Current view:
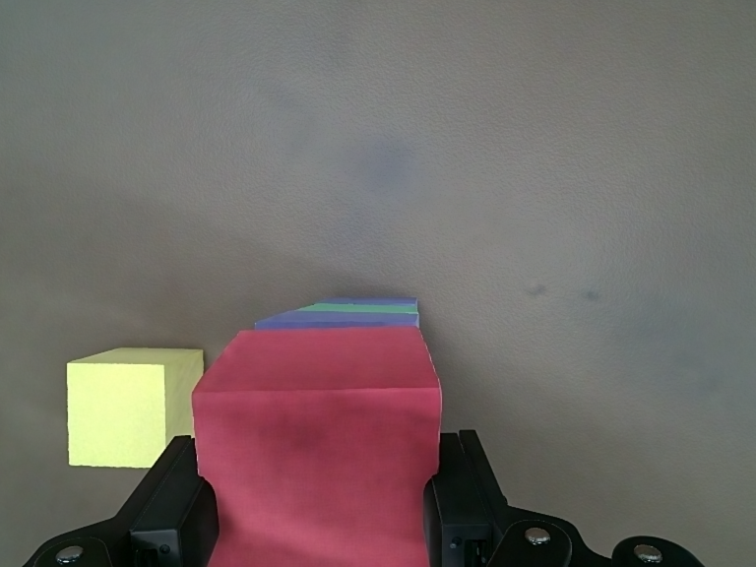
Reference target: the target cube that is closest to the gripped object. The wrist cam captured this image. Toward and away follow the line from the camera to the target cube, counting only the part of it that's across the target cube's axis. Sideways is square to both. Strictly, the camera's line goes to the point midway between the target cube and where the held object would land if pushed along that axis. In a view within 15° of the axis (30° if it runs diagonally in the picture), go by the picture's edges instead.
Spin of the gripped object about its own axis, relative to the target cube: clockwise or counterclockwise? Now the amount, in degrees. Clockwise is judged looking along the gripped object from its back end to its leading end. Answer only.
1° counterclockwise
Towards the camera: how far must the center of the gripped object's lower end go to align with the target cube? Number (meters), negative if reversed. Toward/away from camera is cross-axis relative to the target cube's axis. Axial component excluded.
0.000
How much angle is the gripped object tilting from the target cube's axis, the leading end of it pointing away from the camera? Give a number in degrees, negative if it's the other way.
-4
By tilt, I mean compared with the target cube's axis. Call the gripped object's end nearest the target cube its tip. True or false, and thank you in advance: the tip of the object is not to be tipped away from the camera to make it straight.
False
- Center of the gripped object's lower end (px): (331, 410)
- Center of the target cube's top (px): (334, 404)
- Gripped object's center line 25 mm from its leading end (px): (327, 443)
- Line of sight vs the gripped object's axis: 23°
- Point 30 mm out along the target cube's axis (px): (319, 428)
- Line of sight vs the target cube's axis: 16°
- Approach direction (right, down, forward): [0.07, -0.03, 1.00]
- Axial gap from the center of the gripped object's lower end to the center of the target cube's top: 0.008 m
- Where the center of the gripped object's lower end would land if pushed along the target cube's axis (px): (334, 404)
